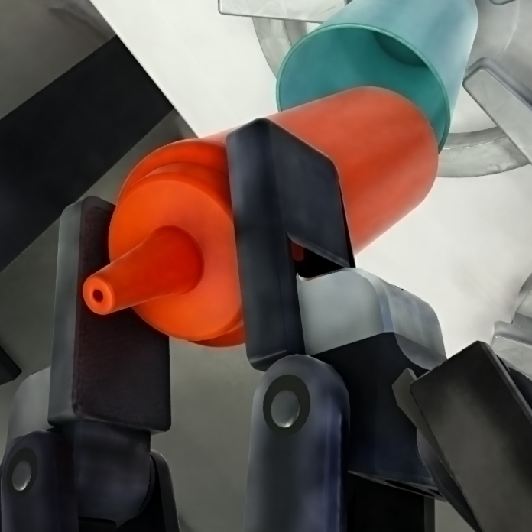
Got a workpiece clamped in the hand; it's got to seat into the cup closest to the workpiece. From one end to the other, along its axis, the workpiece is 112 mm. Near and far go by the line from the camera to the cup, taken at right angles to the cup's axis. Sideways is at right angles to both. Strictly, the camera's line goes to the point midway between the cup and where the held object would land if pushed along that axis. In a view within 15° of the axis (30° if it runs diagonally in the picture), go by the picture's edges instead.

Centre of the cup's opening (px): (358, 108)
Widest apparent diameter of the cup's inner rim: 172 px
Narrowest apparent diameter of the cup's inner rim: 145 px
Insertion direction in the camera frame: [0.43, -0.48, 0.76]
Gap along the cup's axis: 12.4 mm
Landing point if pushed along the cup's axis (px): (385, 130)
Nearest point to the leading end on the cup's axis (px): (343, 130)
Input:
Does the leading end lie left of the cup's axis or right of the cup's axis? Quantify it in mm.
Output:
Right, 9.2 mm
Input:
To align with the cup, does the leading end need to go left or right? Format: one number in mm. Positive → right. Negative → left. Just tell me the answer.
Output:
-9.2
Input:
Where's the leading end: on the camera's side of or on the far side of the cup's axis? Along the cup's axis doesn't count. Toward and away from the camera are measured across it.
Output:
Far side
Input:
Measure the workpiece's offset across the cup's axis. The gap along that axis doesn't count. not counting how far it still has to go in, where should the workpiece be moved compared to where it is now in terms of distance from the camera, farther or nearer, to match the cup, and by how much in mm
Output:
nearer, 1.6 mm
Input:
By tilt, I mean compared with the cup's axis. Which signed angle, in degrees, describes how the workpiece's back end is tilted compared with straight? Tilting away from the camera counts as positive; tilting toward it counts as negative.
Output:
-15.6°
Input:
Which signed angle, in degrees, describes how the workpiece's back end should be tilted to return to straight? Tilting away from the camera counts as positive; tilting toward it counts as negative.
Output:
+15.6°
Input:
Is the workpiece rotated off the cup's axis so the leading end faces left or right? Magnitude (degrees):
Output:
Right, 11.7°
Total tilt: 19.4°
